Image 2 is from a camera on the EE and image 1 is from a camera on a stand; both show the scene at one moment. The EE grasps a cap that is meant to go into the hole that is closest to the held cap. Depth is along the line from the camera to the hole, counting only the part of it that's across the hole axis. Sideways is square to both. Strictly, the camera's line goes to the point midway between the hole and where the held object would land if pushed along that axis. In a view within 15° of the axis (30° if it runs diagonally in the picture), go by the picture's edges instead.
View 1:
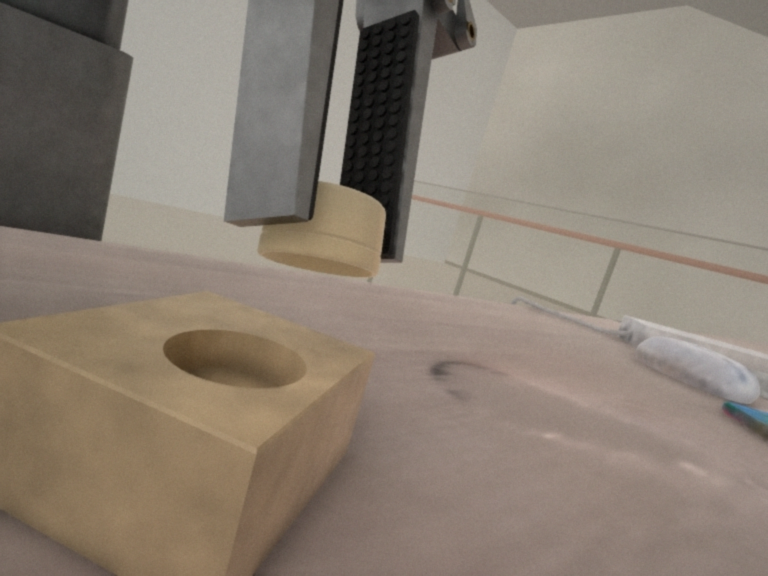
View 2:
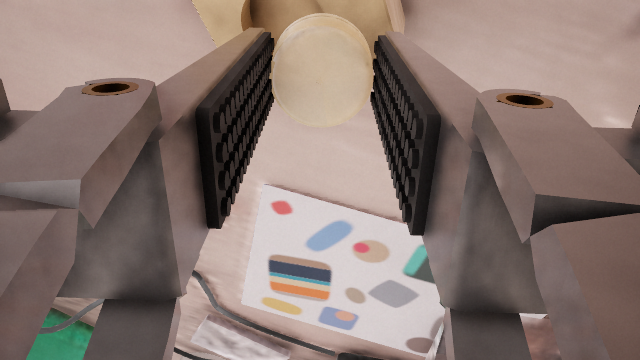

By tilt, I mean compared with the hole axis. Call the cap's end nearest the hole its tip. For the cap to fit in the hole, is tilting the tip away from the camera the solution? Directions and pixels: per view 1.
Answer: Yes
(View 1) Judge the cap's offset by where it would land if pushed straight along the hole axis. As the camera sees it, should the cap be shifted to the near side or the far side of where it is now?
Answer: the near side
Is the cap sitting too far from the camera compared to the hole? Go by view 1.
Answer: Yes
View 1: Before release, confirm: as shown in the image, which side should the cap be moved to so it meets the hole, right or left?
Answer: Left
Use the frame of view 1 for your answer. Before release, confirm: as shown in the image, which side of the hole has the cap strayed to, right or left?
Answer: Right
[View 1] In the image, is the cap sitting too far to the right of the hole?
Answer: Yes
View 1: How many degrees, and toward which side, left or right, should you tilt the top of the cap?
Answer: 3.3 degrees, right
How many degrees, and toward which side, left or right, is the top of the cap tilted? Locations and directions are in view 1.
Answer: 3.3 degrees, left
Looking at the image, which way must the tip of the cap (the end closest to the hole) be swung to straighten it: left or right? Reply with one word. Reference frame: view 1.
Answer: left
